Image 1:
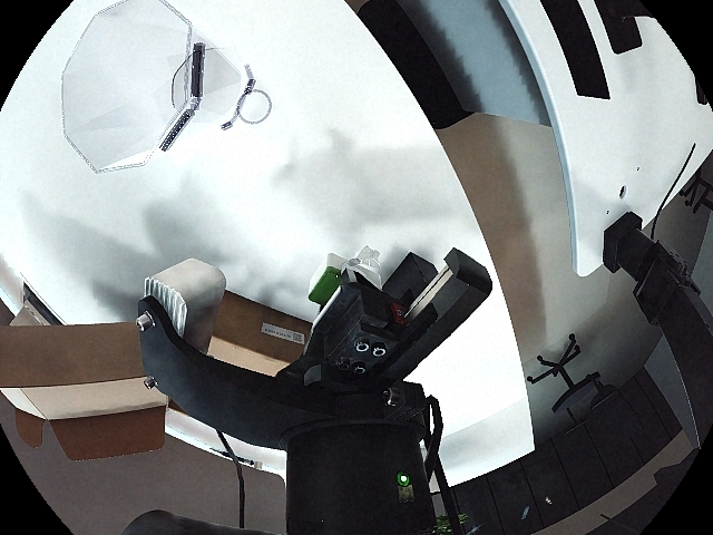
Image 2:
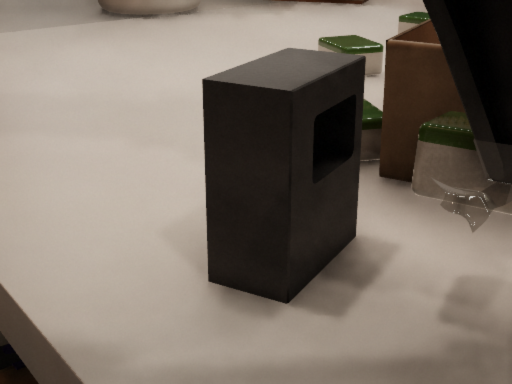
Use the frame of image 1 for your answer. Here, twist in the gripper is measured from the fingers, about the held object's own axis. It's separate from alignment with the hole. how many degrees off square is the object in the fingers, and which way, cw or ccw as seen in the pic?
6° cw
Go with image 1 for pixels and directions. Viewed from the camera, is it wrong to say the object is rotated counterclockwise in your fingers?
Yes
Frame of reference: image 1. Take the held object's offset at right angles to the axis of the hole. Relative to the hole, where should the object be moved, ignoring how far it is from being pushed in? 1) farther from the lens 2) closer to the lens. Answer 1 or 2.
1
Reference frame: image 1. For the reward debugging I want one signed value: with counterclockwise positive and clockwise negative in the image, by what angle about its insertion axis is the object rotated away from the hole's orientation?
-7°
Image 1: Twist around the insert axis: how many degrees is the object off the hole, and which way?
7°, clockwise
